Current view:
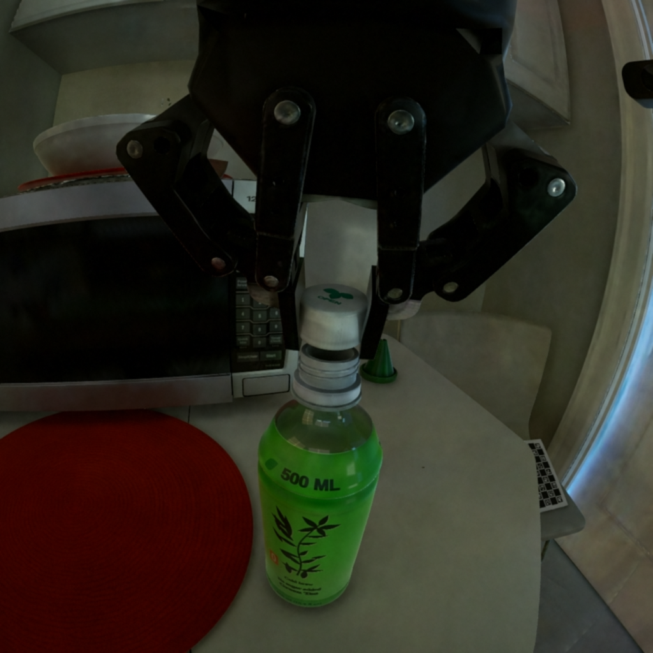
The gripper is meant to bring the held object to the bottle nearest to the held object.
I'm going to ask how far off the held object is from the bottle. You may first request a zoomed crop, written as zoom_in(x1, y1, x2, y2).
zoom_in(240, 260, 360, 380)
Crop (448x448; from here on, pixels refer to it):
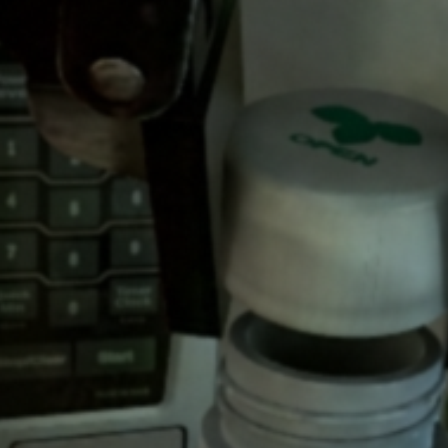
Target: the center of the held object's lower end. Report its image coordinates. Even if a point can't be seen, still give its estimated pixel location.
[340, 268]
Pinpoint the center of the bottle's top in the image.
[336, 337]
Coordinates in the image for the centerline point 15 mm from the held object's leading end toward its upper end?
[350, 153]
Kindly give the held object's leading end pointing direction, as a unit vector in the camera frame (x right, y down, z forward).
[-0.07, 0.85, 0.52]
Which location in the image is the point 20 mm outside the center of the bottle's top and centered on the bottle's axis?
[351, 171]
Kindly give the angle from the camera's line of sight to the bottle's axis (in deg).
67°
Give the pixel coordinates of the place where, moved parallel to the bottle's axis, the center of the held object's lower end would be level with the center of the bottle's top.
[335, 324]
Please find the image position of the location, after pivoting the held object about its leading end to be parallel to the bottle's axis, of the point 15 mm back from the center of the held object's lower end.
[351, 144]
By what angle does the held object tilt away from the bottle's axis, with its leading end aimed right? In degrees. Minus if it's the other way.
0
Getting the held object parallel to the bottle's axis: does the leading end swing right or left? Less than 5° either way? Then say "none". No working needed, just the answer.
none
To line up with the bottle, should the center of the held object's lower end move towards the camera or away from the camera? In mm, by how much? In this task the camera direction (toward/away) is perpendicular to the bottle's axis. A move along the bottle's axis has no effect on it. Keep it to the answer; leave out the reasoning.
Towards, 3.7 mm
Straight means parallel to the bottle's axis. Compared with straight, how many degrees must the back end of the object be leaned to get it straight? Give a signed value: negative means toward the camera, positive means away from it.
+12°
